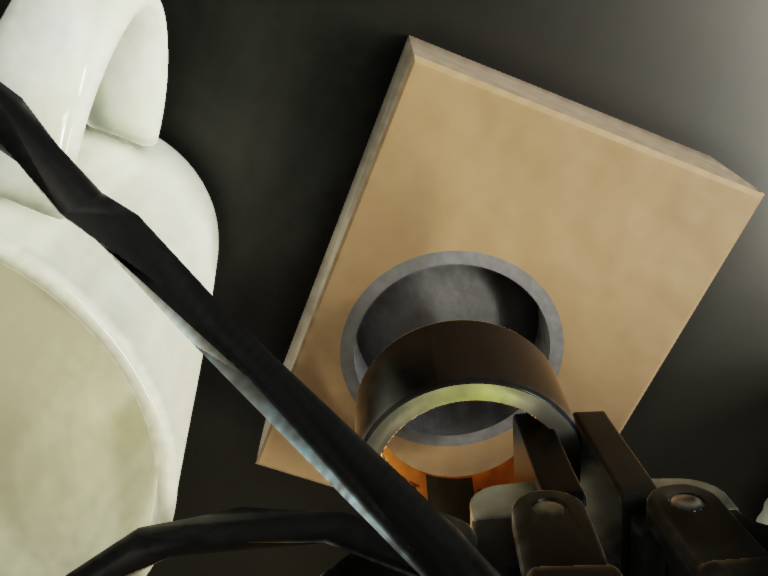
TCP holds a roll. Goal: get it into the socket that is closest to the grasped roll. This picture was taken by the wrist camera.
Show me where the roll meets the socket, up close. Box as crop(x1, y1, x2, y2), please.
crop(220, 180, 580, 540)
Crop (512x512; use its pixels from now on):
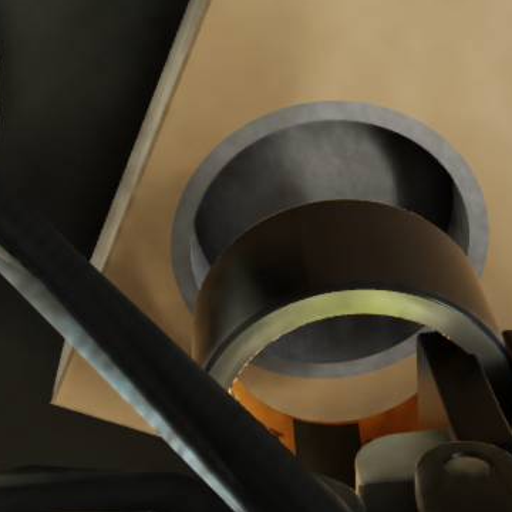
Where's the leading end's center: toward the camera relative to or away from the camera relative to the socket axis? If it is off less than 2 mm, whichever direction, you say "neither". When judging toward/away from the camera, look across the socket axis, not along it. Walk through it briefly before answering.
Leading end at [337, 326], socket at [329, 248]
Gap along the axis ≈ 18.8 mm
Pushed straight in, it lands at [328, 267]
Its miss has a component of 18.6 px away from the camera
Scale that way ≈ 4.94 px/mm
Offset = 18.6 / 4.94 = 3.8 mm
So: away
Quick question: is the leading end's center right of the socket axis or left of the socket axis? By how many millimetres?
0.8 mm left
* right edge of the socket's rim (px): [469, 226]
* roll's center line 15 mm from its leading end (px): [346, 382]
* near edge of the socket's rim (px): [309, 121]
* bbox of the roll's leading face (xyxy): [192, 196, 483, 442]
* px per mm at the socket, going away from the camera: 5.0
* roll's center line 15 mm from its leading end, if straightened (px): [346, 381]
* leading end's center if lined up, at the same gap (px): [339, 306]
